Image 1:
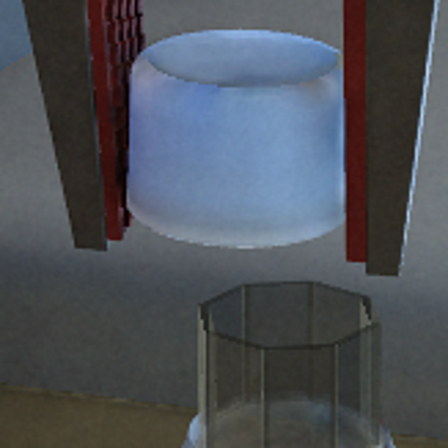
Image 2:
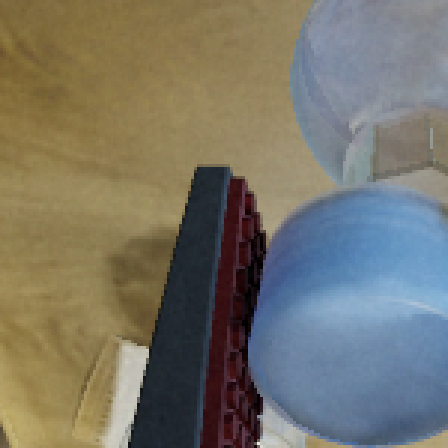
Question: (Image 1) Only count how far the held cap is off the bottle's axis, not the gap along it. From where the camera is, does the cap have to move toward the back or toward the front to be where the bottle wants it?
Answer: front

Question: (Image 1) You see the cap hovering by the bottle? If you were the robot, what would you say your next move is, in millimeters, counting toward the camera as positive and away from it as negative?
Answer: +3.6 mm

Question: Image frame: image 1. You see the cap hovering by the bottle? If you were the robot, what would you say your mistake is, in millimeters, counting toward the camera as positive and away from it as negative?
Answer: -3.6 mm

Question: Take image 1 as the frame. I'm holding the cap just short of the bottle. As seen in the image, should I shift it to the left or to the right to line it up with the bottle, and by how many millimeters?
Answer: To the right, 7.0 mm

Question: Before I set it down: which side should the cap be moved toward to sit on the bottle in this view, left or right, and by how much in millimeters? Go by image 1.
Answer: Right, 7.0 millimeters

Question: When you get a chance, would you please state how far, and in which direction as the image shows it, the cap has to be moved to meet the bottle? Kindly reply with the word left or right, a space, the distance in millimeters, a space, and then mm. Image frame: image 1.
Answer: right 7.0 mm
